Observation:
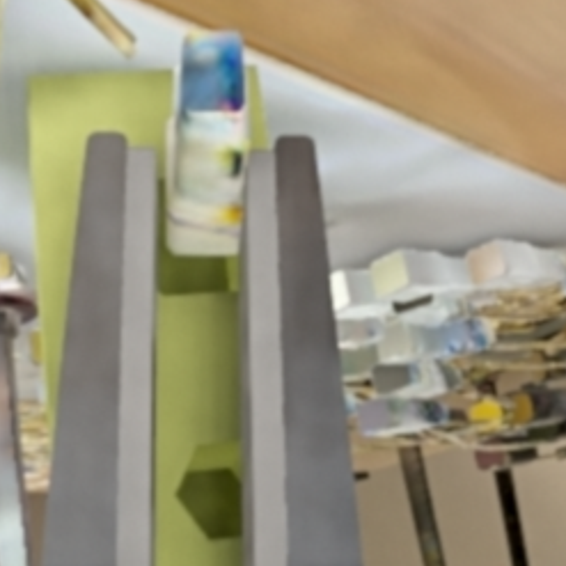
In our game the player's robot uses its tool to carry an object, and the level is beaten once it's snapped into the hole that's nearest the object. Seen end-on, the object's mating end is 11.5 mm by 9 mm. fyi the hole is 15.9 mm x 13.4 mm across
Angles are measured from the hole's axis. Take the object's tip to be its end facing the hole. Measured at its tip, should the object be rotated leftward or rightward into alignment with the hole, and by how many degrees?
Leftward, 5°
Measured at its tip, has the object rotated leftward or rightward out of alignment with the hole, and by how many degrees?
Rightward, 5°
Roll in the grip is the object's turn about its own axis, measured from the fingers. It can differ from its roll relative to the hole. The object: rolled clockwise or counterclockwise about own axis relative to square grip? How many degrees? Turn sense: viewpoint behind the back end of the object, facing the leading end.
Counterclockwise, 1 degree
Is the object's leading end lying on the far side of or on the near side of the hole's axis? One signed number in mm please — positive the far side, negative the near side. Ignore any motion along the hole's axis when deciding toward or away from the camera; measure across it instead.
0
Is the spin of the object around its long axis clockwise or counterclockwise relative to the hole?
Clockwise
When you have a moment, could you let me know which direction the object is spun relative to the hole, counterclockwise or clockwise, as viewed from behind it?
Clockwise
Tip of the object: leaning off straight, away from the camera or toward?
Toward
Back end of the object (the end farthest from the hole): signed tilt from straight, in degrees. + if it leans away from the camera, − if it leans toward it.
4°
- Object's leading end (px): [203, 213]
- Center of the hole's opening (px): [199, 233]
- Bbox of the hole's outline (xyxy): [140, 173, 259, 297]
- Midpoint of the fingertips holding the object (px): [199, 180]
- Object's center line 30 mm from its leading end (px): [213, 73]
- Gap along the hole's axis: 7 mm
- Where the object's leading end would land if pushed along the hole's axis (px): [198, 233]
